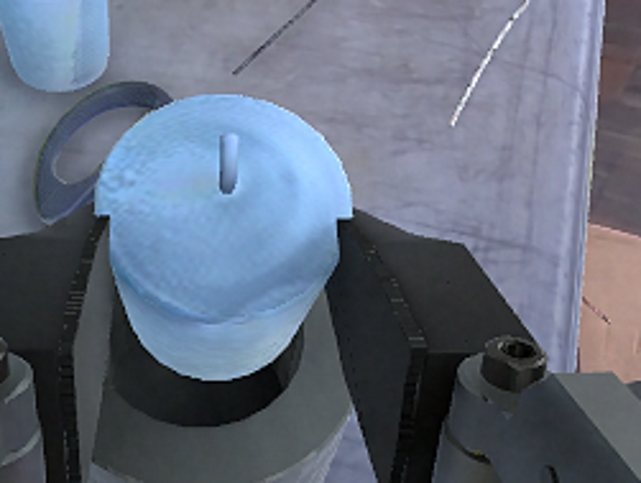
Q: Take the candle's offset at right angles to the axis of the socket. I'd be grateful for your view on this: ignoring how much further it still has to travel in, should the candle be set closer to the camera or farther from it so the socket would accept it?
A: closer

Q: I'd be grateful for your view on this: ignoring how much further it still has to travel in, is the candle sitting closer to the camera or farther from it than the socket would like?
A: farther

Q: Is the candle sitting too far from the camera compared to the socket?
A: Yes

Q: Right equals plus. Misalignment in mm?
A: 3 mm

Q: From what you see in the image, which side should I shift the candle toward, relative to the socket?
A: The left

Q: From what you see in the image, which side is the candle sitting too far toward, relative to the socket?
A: The right

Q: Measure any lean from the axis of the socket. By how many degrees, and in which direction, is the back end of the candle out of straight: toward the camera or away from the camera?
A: 12°, toward the camera

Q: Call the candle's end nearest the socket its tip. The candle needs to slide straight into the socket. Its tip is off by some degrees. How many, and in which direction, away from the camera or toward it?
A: 12 degrees, away from the camera.
